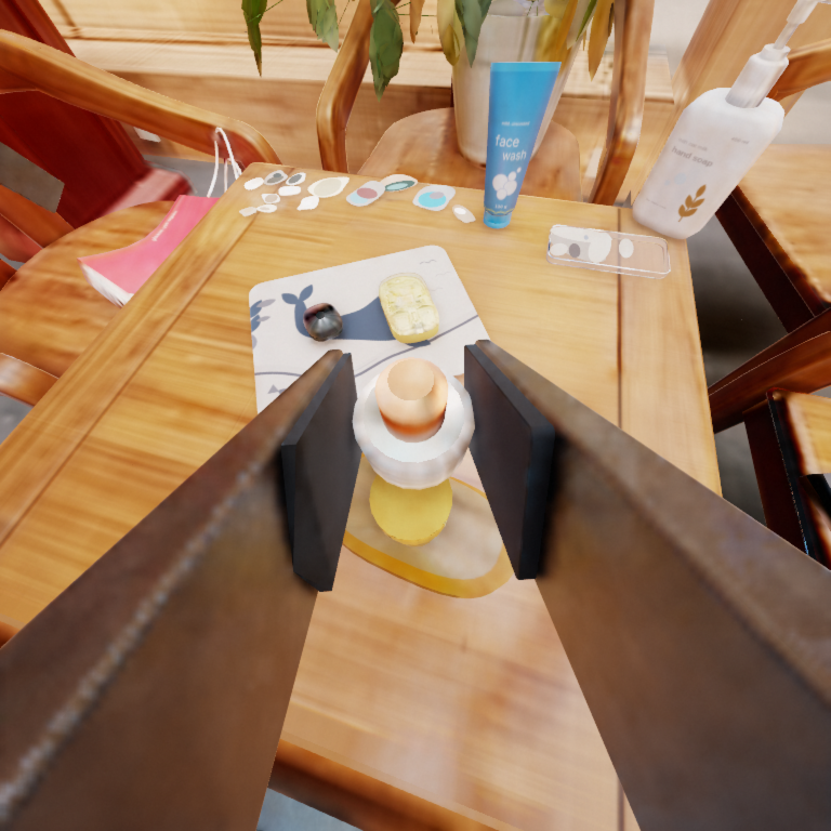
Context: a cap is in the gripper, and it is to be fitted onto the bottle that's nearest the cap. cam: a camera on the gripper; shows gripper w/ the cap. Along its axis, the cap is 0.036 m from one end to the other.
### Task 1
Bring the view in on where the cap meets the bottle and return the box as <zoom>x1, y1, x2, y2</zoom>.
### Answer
<zoom>250, 310, 540, 600</zoom>
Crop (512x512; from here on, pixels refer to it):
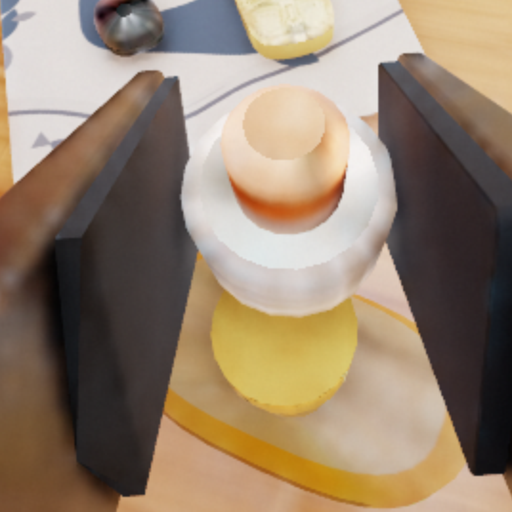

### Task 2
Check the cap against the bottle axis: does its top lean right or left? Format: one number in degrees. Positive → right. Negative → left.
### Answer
0.2

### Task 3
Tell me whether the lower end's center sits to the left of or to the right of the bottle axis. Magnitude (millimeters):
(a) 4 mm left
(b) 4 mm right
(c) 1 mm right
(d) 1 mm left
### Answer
b

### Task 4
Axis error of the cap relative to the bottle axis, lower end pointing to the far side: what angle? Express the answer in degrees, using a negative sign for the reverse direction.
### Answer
4.1

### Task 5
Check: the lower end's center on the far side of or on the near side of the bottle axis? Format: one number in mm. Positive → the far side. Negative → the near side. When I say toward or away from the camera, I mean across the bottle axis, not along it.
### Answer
15

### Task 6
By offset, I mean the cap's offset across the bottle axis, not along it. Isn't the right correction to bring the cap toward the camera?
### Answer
Yes
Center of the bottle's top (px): (284,328)
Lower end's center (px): (292,225)
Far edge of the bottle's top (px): (274,258)
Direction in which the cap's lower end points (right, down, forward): [0.02, 0.38, 0.92]
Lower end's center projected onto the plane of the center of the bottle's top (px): (293,241)
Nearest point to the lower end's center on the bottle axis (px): (281,317)
